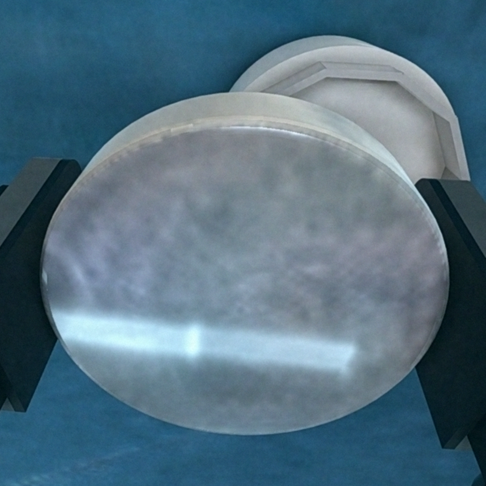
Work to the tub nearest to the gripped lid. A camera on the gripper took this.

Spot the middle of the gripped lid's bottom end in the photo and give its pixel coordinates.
(237, 271)
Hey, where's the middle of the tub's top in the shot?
(334, 202)
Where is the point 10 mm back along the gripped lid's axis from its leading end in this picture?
(235, 311)
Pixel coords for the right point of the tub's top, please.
(470, 173)
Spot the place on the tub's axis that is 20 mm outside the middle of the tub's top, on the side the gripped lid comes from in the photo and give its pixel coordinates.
(354, 250)
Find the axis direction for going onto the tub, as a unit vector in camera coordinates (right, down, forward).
[0.08, -0.55, 0.83]
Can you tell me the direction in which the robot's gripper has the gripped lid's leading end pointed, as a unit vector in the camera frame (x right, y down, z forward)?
[0.08, -0.61, 0.79]
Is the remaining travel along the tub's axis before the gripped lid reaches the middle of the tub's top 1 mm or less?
No
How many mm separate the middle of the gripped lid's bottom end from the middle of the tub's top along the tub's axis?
24.6 mm
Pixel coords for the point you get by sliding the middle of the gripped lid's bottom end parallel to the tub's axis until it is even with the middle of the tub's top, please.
(238, 210)
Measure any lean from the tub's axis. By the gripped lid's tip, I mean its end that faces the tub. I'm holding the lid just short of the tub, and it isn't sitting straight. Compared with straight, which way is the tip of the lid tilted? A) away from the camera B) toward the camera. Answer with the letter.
B
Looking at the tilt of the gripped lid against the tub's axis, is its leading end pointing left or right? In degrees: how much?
1° right
